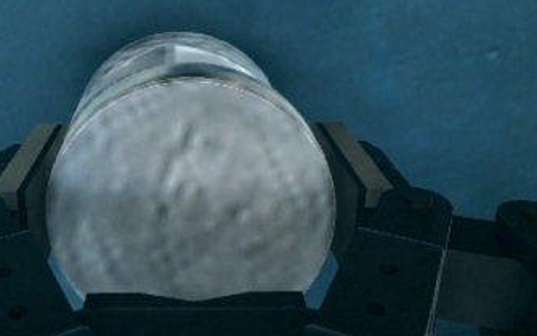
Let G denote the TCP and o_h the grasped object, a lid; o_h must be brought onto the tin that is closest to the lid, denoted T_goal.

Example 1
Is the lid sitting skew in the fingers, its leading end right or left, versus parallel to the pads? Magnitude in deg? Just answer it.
0 degrees
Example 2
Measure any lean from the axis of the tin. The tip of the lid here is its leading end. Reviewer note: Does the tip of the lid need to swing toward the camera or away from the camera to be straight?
The tip needs to swing 5° toward the camera.
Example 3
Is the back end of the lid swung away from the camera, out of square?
No
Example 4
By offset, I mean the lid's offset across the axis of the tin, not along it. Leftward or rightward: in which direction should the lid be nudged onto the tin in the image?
Leftward
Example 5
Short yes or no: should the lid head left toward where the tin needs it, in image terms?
Yes
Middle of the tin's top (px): (179, 183)
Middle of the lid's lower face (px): (189, 195)
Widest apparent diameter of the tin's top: 248 px
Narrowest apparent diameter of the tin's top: 221 px
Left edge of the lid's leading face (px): (54, 198)
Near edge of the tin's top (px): (176, 63)
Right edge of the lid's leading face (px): (325, 192)
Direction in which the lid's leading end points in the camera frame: [0.00, -0.22, 0.98]
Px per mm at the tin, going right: 4.3
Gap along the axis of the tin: 5.8 mm
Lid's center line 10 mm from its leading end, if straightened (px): (190, 217)
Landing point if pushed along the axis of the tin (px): (189, 184)
